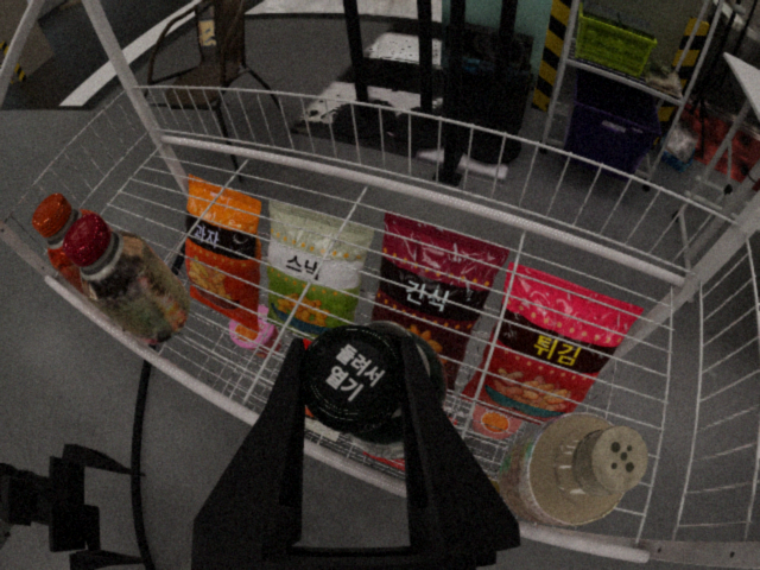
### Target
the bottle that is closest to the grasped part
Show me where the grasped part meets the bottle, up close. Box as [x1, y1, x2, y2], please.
[210, 250, 480, 520]
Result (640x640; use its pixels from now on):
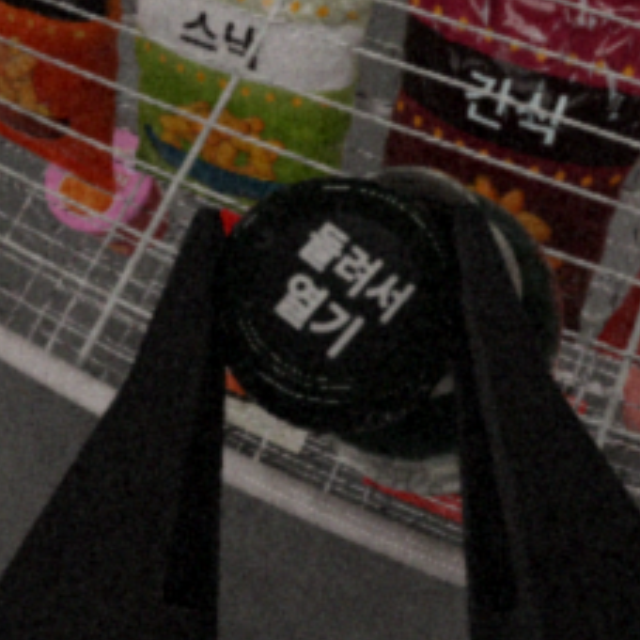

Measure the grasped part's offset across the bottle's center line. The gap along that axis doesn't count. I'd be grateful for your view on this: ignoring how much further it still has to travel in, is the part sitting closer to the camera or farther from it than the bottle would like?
closer

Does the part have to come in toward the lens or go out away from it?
out

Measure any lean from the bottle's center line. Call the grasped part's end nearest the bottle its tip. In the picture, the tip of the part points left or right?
left

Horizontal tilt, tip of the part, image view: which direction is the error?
Left

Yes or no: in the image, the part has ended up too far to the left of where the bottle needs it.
Yes

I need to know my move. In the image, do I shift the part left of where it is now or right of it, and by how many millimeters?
Right of it, 14.0 mm

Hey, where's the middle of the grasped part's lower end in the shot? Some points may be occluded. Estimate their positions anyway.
(337, 318)

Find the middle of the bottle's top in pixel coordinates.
(402, 245)

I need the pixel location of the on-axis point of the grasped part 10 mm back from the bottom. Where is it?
(337, 301)

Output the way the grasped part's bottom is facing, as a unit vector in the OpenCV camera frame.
[-0.06, 0.49, 0.87]

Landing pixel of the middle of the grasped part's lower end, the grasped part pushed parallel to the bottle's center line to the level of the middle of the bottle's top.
(347, 336)

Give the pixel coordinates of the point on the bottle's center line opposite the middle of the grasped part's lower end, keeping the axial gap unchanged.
(396, 220)
